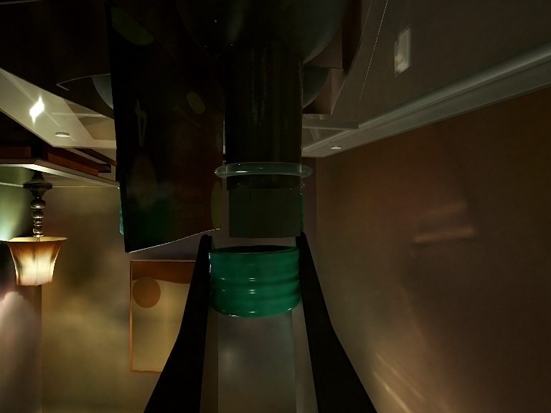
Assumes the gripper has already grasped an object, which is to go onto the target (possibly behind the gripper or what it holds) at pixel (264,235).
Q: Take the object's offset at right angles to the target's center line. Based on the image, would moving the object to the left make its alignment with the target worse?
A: Yes
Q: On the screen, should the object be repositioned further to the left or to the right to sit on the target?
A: It should be repositioned further to the right.
